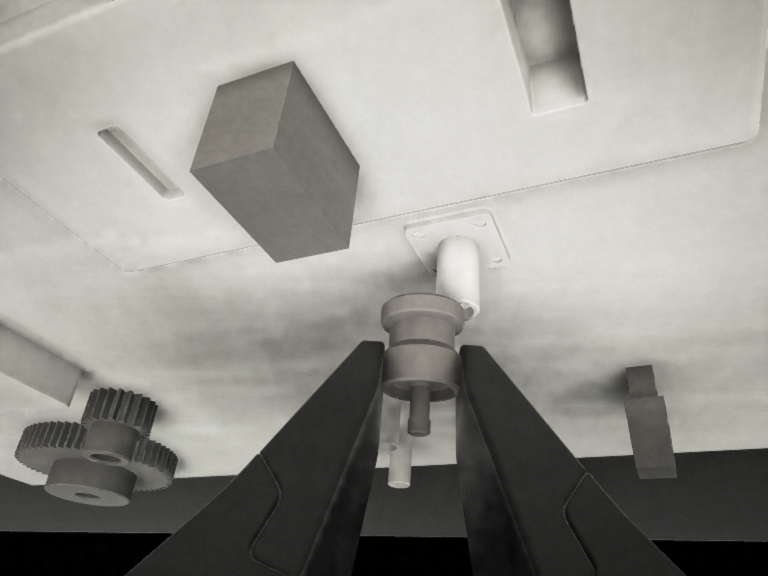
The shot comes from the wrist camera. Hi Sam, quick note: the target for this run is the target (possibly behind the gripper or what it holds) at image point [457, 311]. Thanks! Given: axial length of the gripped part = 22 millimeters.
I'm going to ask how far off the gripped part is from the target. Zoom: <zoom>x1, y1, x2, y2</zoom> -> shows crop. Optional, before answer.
<zoom>260, 220, 570, 530</zoom>
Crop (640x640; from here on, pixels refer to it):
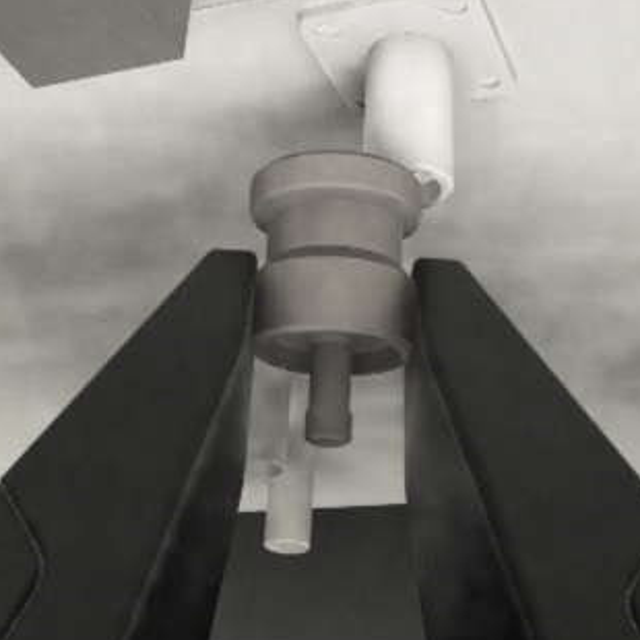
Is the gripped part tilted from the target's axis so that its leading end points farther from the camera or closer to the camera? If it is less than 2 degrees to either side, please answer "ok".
Closer
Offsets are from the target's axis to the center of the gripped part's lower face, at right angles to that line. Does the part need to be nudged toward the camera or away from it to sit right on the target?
Away from it
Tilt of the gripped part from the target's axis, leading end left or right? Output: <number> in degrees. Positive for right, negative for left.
-1
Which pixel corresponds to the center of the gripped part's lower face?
(336, 185)
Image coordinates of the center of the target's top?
(407, 189)
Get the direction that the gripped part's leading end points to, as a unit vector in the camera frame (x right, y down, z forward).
[0.06, -0.90, 0.44]
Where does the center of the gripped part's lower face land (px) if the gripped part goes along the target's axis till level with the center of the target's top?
(338, 148)
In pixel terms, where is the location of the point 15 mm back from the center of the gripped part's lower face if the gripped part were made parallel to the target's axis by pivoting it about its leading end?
(328, 346)
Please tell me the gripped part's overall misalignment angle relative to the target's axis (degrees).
7
